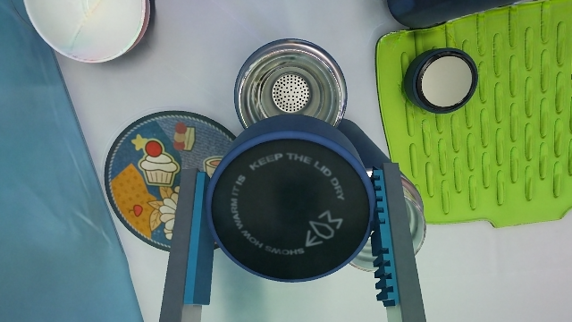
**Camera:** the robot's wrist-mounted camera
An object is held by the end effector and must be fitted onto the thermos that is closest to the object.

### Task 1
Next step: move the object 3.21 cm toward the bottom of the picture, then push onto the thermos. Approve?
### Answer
Not yet. That move goes the wrong way. Swing the object's back end 4° toward the top of the picture, pivoting on its leading end. Shift the object 3.21 cm toward the top of the picture. Then push it straight on.
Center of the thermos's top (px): [289, 102]
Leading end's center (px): [291, 183]
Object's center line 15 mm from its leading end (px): [290, 199]
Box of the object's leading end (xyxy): [220, 113, 363, 244]
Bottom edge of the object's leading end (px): [291, 244]
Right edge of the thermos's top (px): [342, 102]
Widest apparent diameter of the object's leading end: 143 px
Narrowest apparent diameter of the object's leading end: 131 px
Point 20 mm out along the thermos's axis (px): [289, 108]
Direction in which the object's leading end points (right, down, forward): [0.04, -0.35, 0.94]
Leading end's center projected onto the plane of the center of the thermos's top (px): [292, 164]
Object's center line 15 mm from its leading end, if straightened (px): [291, 196]
